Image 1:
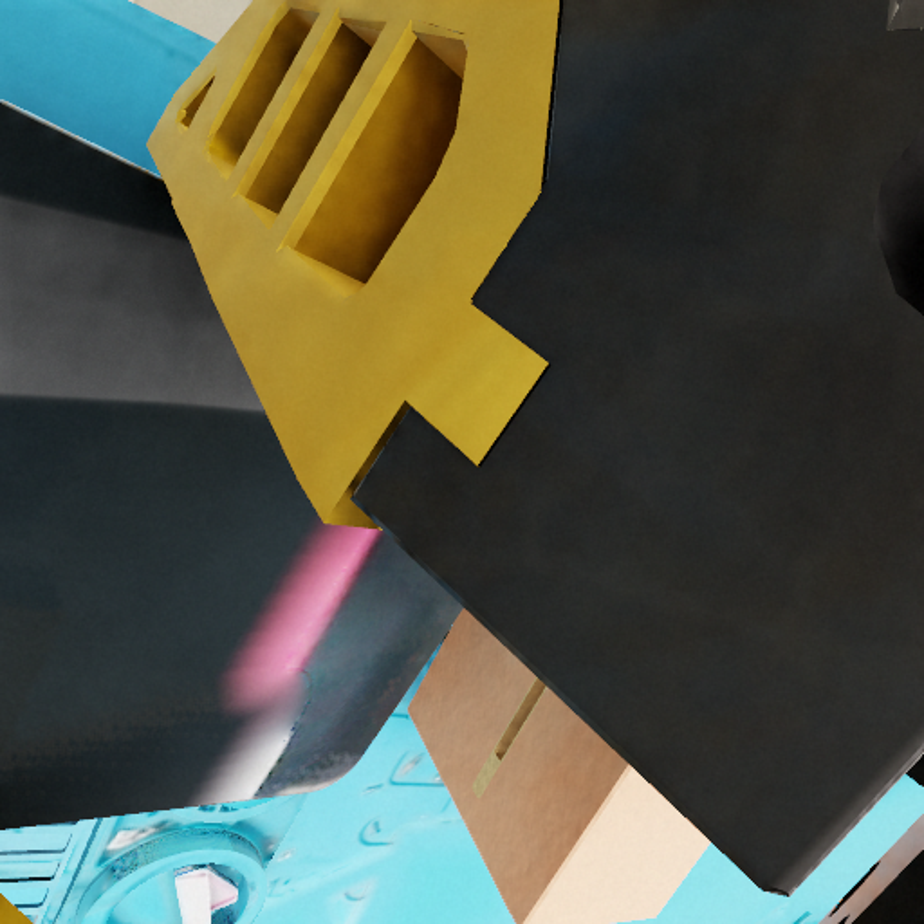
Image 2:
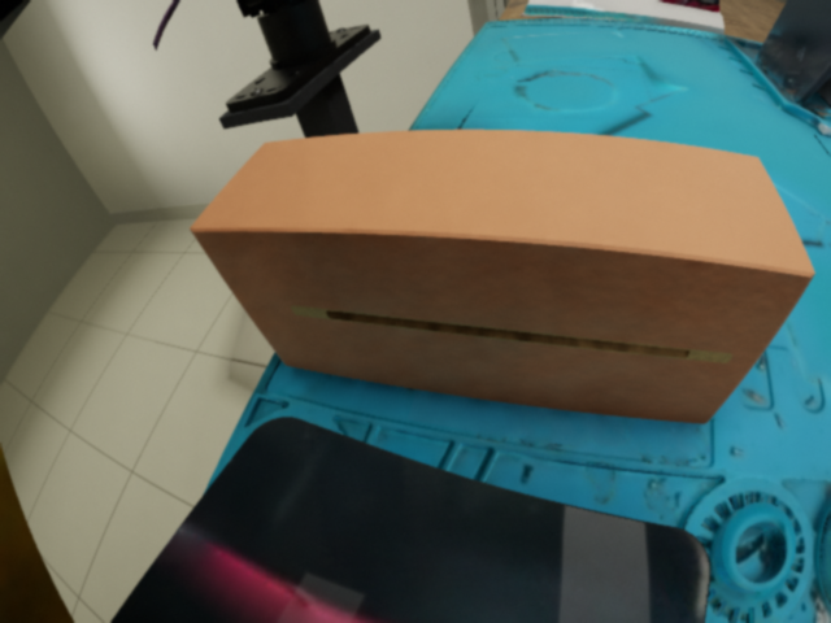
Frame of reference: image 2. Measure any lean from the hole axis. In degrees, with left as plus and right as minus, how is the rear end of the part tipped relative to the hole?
+7.8°
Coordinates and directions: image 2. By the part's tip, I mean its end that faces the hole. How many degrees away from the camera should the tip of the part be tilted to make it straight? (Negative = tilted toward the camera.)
-11.6°
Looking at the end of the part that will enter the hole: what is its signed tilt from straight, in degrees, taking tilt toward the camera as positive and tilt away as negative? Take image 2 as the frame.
-11.6°
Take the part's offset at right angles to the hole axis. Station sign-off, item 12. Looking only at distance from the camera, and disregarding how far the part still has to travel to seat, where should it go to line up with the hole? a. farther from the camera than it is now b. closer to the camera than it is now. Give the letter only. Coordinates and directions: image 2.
a
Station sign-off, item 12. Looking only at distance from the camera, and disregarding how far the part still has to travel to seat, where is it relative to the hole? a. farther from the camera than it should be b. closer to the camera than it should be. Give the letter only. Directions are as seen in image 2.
b
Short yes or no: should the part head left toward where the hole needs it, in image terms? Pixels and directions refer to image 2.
Yes
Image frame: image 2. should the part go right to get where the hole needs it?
no
